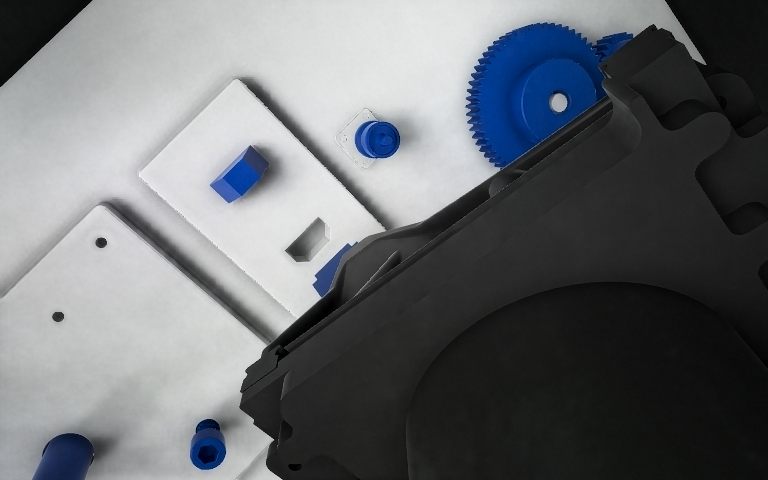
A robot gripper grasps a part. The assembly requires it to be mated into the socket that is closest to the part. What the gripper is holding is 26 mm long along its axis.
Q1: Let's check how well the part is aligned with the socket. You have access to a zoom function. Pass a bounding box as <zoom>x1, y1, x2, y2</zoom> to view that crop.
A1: <zoom>280, 180, 400, 300</zoom>
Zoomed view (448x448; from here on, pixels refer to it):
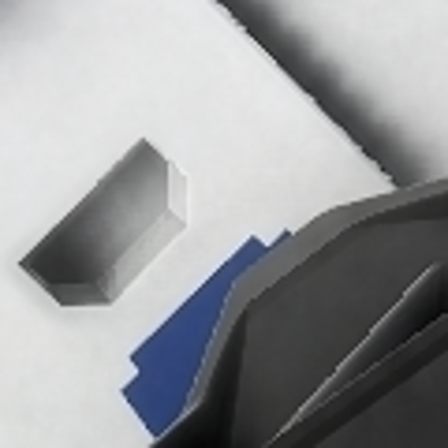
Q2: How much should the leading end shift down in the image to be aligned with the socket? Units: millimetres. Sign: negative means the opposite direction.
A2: -5.0
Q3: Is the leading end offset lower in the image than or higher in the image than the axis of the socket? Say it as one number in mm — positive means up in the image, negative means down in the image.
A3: -5.0
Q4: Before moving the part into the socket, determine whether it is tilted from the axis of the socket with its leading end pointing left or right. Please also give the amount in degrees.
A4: left, 3 degrees
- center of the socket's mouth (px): (116, 232)
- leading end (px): (218, 323)
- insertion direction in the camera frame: [-0.28, -0.17, 0.95]
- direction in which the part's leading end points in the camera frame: [-0.32, -0.23, 0.92]
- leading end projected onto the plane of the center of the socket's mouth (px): (172, 276)
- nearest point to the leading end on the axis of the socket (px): (157, 274)
